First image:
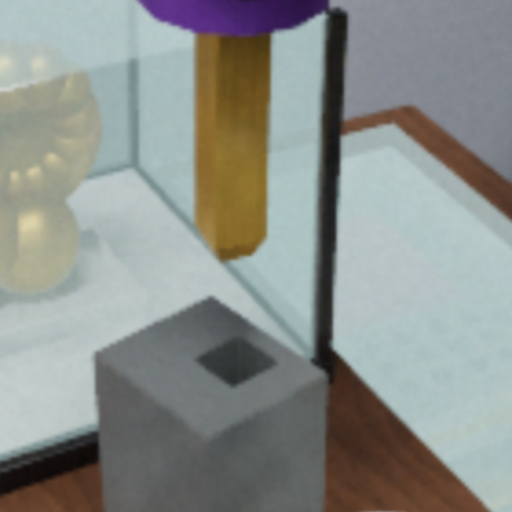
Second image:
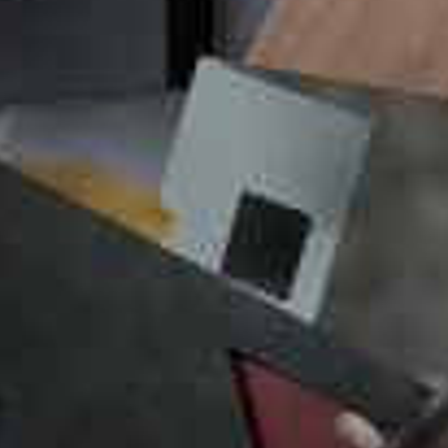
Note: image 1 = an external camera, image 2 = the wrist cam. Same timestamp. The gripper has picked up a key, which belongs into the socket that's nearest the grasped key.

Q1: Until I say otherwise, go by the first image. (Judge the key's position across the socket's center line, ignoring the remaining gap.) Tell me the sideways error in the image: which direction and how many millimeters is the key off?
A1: Left, 0.7 mm
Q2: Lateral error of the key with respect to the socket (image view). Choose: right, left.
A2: Left
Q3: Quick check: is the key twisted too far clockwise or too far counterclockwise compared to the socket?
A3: clockwise
